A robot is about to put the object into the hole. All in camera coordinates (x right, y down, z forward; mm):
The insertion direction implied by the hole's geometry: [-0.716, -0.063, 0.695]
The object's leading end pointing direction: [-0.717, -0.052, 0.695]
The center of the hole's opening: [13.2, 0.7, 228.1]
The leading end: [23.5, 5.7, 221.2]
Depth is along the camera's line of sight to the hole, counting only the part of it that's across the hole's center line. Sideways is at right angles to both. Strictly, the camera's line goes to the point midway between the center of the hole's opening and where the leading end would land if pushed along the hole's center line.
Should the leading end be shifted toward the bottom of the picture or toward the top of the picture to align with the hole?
Up
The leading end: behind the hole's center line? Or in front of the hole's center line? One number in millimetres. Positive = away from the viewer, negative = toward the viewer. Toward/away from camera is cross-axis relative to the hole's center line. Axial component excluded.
3
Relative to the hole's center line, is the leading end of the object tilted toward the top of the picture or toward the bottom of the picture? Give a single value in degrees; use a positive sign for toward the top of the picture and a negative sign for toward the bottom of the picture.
-1
